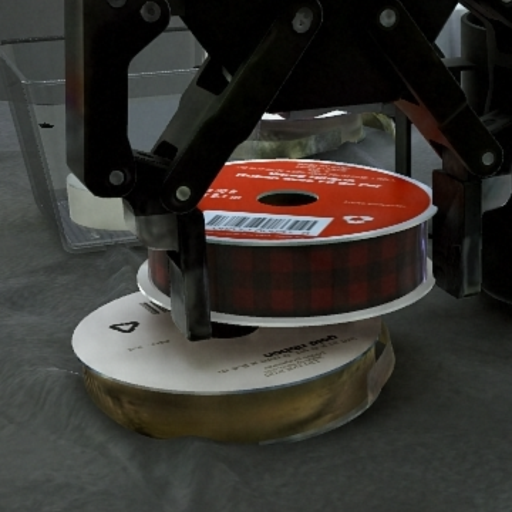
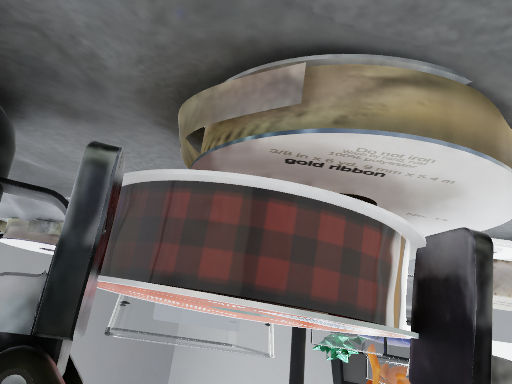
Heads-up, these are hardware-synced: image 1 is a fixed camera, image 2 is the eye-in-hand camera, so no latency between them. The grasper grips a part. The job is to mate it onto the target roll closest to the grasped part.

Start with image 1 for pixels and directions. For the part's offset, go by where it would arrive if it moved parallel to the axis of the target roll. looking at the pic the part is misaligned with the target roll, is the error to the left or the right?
to the right

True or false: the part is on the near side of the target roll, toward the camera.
False
